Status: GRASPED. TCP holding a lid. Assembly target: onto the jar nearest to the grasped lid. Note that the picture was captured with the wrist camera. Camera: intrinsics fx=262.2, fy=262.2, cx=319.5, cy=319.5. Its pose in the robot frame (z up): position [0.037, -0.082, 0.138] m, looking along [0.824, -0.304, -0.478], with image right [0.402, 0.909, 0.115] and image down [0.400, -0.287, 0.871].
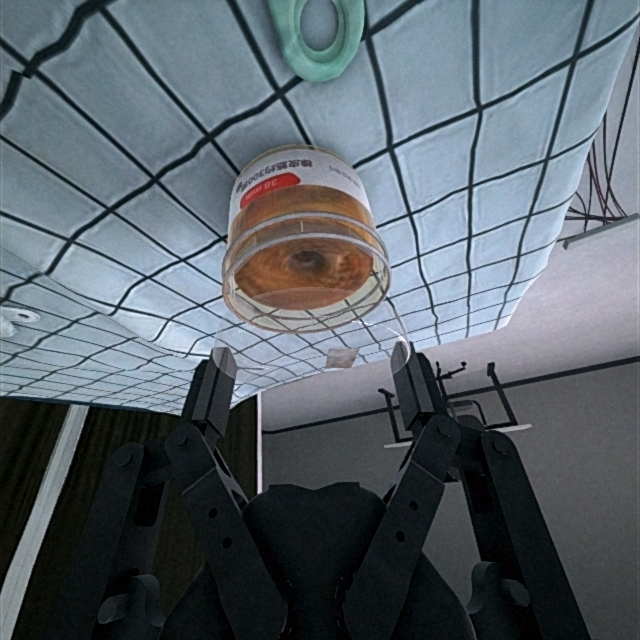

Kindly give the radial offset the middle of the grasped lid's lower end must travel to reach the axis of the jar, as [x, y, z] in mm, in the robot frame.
[-2.9, 2.3, 0.0]
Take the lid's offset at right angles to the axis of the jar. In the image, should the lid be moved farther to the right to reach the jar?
Yes
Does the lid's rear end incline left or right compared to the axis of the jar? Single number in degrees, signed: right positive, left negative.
-5.0
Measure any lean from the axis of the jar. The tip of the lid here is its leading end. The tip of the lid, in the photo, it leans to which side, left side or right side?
right
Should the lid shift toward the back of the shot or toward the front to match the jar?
Toward the front
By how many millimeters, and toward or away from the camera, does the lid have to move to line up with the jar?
4 mm toward the camera.
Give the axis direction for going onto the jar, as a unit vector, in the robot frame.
[0.00, 0.00, -1.00]
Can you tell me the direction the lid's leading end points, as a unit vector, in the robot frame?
[0.07, 0.07, -1.00]
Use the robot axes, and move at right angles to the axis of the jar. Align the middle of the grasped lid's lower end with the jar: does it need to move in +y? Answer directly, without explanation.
yes
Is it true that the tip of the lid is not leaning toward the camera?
Yes
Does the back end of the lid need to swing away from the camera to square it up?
Yes
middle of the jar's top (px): (309, 297)
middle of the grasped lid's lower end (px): (312, 342)
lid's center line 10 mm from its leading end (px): (312, 362)
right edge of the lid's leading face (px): (403, 339)
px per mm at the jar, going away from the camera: 1.1
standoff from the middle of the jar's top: 23 mm
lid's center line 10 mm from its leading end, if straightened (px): (314, 362)
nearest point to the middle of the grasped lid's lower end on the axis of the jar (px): (314, 339)
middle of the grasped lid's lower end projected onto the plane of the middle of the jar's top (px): (308, 301)
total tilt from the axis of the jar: 5.4°
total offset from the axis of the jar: 4 mm
